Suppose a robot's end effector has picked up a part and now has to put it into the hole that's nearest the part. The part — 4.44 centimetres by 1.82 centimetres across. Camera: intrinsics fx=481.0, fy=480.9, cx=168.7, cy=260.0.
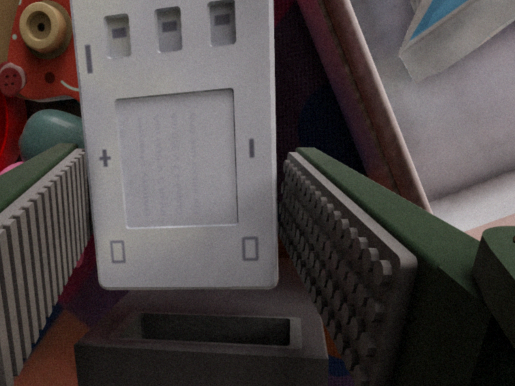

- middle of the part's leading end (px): x=190, y=280
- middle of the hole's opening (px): x=206, y=327
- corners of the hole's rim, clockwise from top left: x=139, y=313, x=290, y=318, x=289, y=346, x=119, y=337
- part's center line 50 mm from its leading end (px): x=178, y=77
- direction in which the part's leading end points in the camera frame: [0.07, 0.97, 0.22]
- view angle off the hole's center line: 68 deg
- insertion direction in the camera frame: [0.05, 0.97, 0.24]
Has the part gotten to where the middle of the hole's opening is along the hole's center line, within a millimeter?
no
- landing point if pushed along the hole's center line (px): x=193, y=338
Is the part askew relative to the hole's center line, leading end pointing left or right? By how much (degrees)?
right, 1 deg
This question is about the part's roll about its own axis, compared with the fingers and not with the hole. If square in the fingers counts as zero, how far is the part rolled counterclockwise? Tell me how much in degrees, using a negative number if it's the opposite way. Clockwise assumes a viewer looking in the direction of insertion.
-10
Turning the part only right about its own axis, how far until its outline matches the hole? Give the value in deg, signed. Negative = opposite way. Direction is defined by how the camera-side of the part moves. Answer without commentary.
-2
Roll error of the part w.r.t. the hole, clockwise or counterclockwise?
counterclockwise
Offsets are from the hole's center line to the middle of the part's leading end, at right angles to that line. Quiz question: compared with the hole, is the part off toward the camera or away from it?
Toward it
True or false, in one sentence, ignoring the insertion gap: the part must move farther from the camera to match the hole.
True, it must move farther from the camera.
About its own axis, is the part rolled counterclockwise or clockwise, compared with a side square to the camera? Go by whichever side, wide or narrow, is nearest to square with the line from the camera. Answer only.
clockwise
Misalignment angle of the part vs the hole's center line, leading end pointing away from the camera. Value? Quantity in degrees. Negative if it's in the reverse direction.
-1
